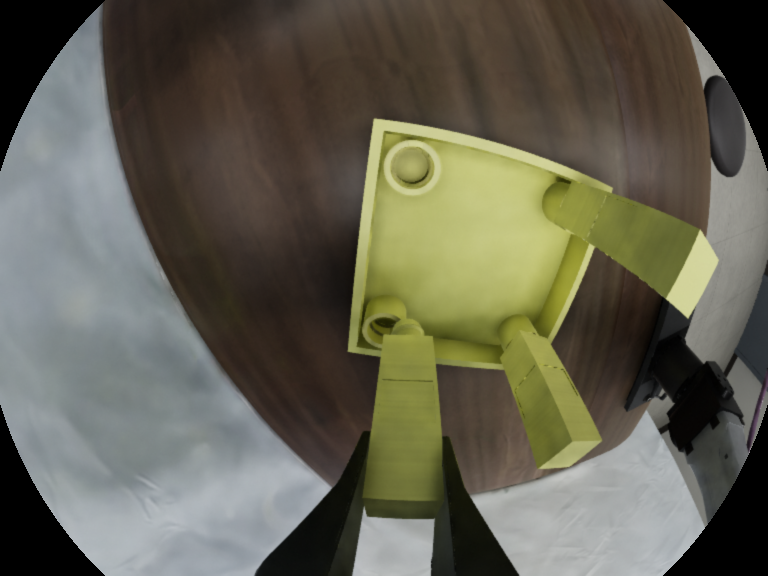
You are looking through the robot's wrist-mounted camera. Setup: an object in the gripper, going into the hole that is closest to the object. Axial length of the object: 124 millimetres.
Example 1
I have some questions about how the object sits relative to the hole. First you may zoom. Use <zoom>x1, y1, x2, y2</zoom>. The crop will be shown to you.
<zoom>330, 270, 490, 430</zoom>
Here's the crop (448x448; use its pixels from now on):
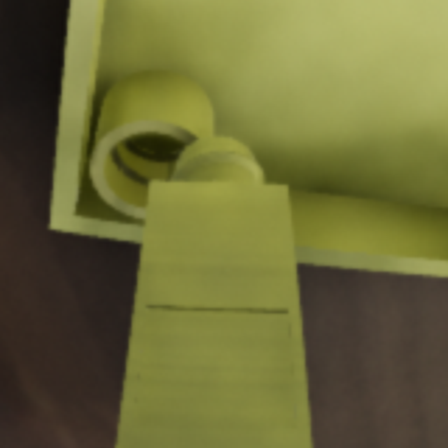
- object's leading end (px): (216, 168)
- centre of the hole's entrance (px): (151, 172)
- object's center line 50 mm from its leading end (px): (213, 314)
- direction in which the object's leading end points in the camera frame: [0.08, -0.47, 0.88]
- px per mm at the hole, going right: 3.9
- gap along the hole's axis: 0.7 mm
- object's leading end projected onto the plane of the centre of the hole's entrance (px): (216, 166)
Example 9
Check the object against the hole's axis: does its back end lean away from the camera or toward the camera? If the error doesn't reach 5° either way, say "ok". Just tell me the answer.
ok
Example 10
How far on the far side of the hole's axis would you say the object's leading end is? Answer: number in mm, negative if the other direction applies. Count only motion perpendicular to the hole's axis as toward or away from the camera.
-2.6
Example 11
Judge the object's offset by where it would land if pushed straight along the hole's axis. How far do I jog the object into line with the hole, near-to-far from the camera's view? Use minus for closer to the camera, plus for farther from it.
+2.6 mm
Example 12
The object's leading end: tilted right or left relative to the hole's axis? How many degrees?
right, 1°
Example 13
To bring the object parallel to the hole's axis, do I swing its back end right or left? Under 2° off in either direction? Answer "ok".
ok
